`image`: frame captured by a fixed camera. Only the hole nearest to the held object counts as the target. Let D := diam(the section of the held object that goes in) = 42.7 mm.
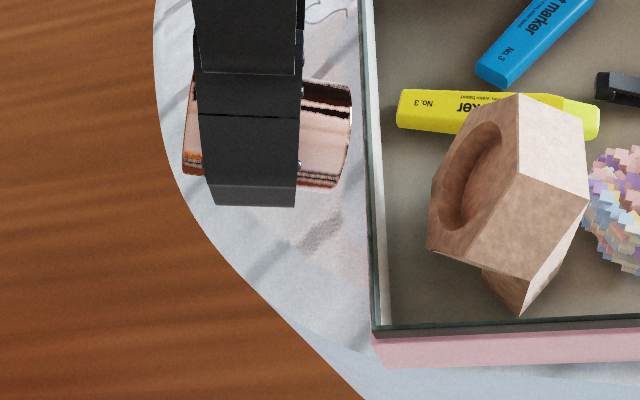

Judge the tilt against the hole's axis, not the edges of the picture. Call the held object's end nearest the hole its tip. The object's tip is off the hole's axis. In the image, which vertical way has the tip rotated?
Up
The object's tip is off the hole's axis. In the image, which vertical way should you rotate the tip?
Down
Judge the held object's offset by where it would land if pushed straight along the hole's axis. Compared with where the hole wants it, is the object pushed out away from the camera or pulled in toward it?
Pushed out
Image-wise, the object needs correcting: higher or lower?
Higher
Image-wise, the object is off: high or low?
Low
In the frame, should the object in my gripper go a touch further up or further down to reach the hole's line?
up
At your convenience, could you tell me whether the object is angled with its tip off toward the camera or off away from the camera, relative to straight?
Away
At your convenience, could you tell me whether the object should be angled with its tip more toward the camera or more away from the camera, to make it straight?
Toward
